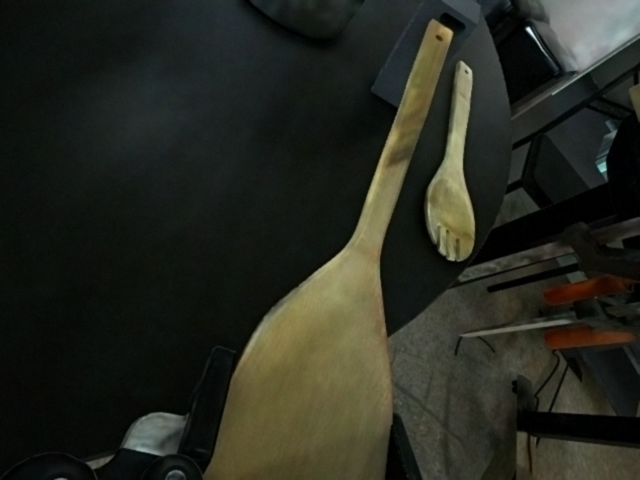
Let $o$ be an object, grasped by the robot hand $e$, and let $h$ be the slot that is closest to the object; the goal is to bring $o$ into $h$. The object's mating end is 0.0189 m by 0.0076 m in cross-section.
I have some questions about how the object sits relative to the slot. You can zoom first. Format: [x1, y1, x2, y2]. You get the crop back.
[400, 0, 500, 100]
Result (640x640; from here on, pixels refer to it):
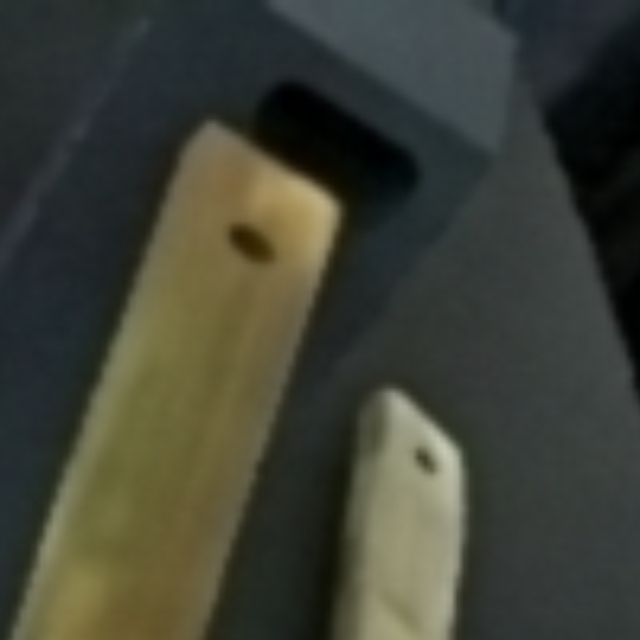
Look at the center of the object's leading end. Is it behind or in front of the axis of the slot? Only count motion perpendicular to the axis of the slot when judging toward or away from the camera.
In front
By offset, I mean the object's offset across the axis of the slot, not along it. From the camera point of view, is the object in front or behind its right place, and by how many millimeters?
In front, 2.8 mm
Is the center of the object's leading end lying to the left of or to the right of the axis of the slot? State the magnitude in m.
Left, 0.0066 m
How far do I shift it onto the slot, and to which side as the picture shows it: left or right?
6.6 mm to the right
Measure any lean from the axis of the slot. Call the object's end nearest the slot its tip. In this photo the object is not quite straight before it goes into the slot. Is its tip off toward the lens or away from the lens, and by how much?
Toward the lens, 4°
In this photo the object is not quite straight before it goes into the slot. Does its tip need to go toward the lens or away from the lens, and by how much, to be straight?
Away from the lens, 4°
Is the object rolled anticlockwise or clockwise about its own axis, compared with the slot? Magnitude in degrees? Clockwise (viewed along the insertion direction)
Anticlockwise, 1°
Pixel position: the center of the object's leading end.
(261, 183)
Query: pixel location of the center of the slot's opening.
(329, 158)
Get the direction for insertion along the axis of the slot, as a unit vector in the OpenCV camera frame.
[0.32, -0.77, 0.56]
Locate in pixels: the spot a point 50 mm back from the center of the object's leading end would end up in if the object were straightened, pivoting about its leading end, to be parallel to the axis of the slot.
(198, 395)
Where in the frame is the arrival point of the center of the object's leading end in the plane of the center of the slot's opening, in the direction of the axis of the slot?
(278, 123)
